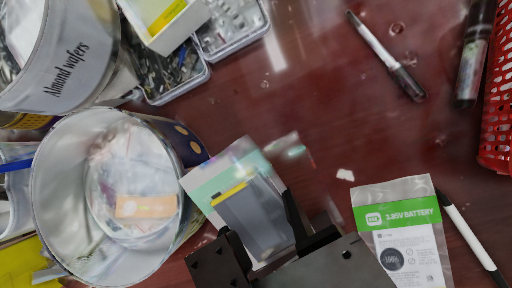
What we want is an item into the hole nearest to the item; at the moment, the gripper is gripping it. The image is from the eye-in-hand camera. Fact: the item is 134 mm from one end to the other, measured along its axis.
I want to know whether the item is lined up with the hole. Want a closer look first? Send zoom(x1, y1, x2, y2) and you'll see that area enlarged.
zoom(180, 68, 400, 288)
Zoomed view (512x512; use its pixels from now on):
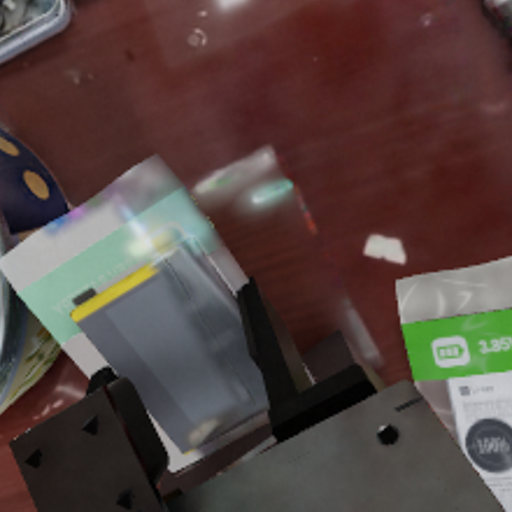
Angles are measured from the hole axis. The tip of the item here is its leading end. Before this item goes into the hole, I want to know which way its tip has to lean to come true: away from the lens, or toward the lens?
Toward the lens
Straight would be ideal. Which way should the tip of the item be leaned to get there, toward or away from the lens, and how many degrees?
Toward the lens, 17°
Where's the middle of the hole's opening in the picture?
(241, 460)
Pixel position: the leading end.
(247, 435)
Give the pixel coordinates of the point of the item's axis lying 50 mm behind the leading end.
(186, 357)
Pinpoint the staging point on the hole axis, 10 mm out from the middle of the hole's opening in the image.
(227, 442)
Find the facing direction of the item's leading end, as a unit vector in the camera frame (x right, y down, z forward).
[0.57, 0.80, 0.19]
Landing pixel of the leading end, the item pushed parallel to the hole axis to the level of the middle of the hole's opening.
(256, 446)
